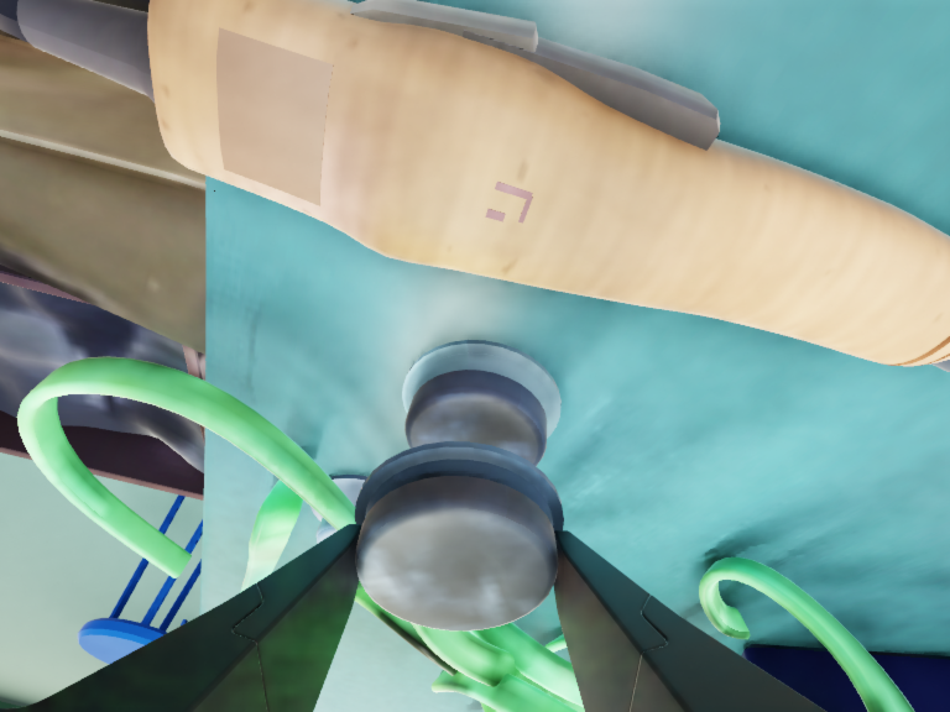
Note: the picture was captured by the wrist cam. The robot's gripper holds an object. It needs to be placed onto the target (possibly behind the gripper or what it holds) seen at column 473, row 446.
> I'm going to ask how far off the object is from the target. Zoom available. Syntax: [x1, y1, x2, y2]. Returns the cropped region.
[350, 290, 680, 620]
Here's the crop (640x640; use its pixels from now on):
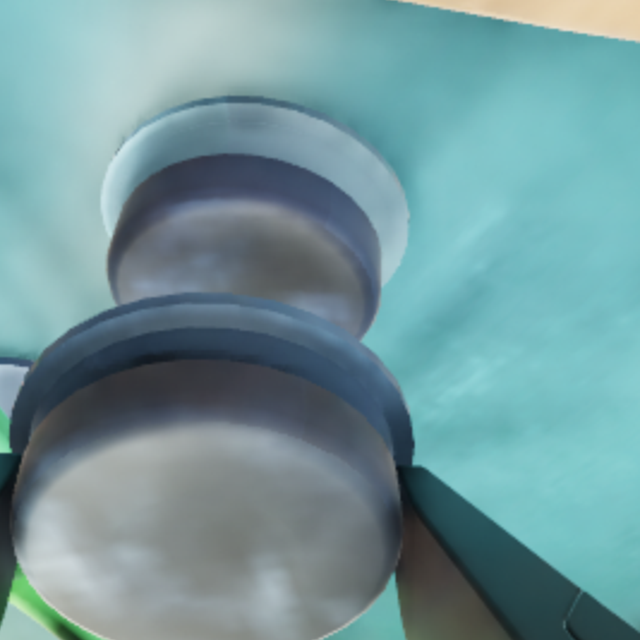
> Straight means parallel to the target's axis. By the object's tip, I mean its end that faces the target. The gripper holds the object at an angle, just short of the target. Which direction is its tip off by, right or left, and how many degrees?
Left, 5 degrees
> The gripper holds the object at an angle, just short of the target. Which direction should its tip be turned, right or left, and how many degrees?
Right, 5 degrees
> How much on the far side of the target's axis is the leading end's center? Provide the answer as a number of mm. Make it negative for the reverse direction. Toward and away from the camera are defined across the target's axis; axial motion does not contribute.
-4.5
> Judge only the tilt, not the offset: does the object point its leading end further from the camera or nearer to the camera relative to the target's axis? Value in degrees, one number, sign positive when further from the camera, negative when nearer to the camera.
8
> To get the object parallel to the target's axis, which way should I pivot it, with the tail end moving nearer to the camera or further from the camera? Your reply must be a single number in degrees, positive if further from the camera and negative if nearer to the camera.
8
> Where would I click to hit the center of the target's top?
(238, 301)
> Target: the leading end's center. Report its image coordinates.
(212, 439)
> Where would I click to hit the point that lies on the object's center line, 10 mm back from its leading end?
(208, 499)
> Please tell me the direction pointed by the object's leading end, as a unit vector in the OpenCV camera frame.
[0.02, -0.53, 0.85]
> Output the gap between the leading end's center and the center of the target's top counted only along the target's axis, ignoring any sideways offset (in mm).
29.1
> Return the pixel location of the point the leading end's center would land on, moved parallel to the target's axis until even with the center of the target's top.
(239, 283)
